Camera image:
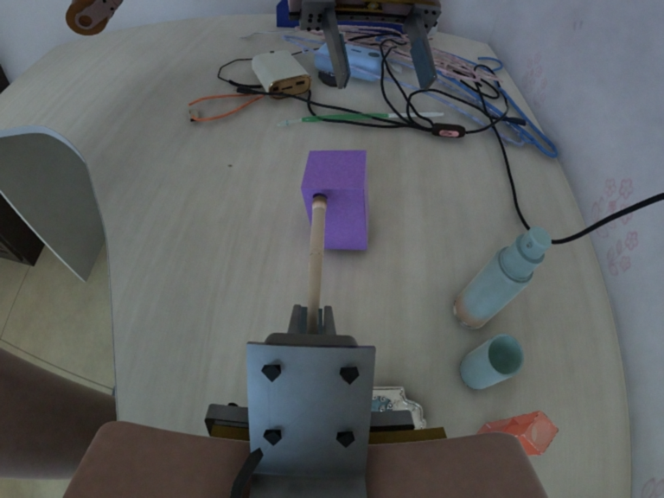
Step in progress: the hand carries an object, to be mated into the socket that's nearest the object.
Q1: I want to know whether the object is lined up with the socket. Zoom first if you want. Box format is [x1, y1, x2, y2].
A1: [260, 160, 360, 260]
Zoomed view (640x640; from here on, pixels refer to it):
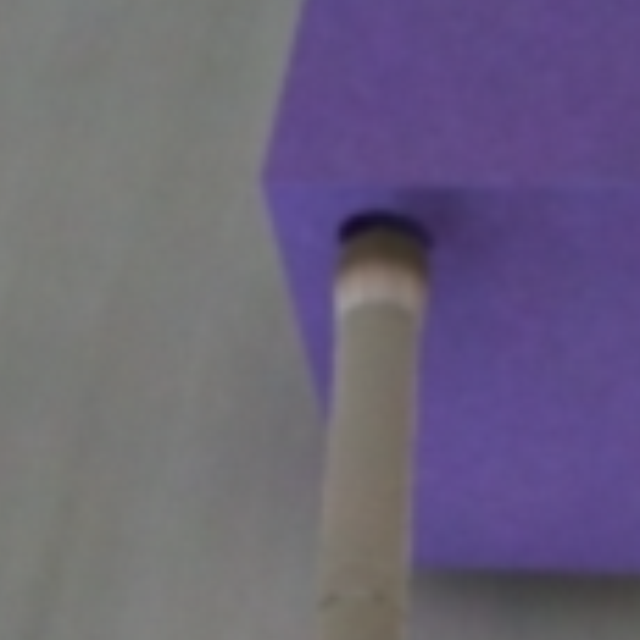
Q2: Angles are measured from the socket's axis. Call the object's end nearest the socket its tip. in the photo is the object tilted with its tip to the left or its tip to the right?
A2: left
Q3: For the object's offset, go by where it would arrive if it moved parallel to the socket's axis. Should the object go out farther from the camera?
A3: Yes
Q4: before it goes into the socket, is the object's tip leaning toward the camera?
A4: no
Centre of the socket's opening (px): (385, 238)
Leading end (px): (384, 241)
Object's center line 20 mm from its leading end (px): (375, 376)
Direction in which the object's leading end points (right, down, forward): [0.02, -0.80, 0.60]
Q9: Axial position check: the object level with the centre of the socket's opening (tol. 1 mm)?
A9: No
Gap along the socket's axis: 6.2 mm
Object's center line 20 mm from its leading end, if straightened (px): (359, 383)
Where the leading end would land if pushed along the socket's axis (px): (391, 200)
